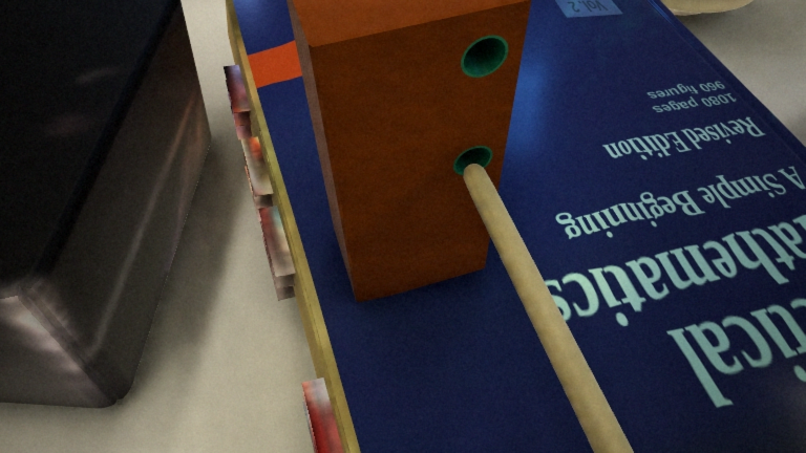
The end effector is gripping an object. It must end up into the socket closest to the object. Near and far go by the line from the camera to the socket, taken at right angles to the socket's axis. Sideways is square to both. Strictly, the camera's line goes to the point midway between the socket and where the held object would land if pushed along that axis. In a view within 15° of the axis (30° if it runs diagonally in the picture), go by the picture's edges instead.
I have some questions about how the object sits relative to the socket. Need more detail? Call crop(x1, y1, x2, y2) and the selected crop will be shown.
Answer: crop(380, 110, 540, 270)
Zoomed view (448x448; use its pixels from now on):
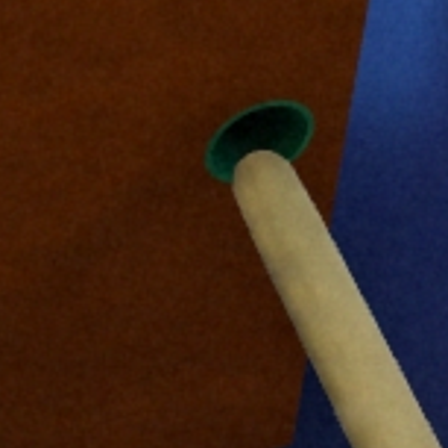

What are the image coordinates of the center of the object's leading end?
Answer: [255, 166]

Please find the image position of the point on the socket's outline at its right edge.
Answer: [306, 118]

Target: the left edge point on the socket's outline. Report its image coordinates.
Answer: [213, 166]

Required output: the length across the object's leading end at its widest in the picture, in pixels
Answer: 64 px

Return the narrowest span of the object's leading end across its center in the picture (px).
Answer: 38 px

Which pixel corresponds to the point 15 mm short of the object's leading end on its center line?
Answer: [340, 336]

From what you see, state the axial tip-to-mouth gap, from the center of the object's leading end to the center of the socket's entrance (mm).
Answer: 4.2 mm

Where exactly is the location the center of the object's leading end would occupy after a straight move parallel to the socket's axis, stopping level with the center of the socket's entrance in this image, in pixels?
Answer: [234, 122]

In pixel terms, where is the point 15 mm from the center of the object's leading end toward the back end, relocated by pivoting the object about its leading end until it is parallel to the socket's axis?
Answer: [341, 339]

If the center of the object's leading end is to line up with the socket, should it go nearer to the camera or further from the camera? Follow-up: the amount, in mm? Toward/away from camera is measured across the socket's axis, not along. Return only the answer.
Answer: Further, 3.5 mm

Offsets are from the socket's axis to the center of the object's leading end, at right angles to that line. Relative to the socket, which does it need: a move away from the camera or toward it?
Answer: away
